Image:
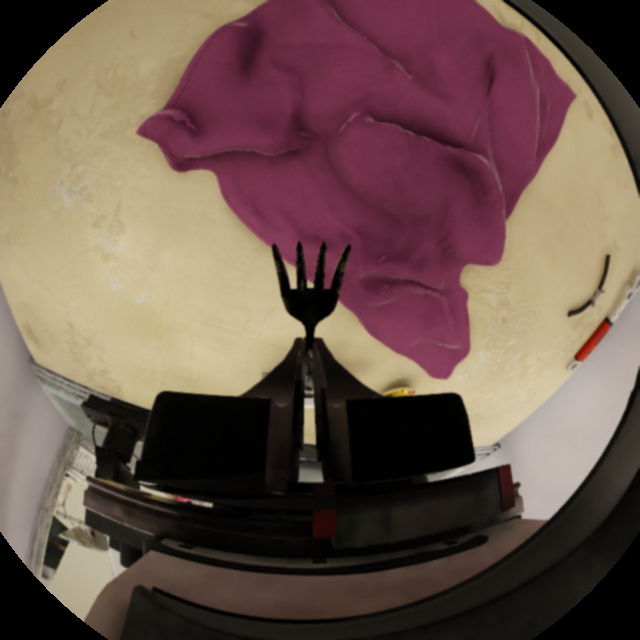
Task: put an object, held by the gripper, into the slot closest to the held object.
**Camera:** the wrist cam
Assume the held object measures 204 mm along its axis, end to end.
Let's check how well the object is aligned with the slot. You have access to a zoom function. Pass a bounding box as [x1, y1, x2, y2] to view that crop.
[260, 340, 360, 440]
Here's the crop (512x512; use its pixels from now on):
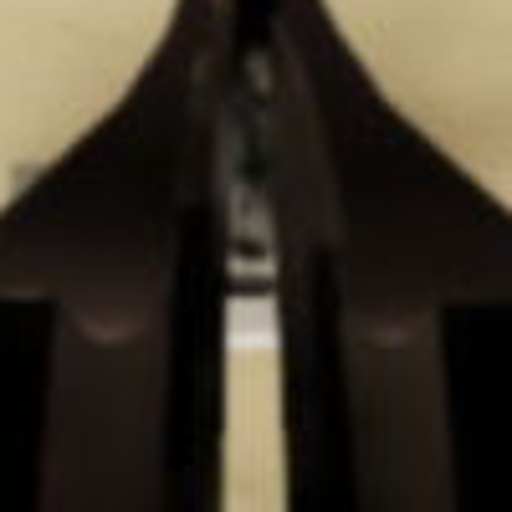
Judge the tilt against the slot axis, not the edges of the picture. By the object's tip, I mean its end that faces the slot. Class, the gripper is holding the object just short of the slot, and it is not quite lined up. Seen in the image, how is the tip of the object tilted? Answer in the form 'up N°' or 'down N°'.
down 4°
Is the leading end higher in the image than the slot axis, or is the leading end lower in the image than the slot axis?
higher
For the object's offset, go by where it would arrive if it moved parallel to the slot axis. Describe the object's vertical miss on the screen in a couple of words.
Too far up
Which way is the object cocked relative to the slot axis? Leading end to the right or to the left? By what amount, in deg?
0 degrees
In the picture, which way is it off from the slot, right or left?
right
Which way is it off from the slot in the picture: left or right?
Right
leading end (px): (253, 260)
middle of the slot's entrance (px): (244, 285)
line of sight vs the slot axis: 7 degrees
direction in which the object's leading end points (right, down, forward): [-0.04, 0.46, 0.89]
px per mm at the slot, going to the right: 5.2
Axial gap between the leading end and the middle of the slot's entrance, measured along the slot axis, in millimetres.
Hard to tell when looking along the axis: about 0 to 10 mm. A side view would settle it.
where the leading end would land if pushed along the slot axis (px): (253, 260)
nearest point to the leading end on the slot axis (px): (244, 284)
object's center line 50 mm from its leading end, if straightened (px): (256, 215)
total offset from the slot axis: 5.1 mm
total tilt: 4 degrees
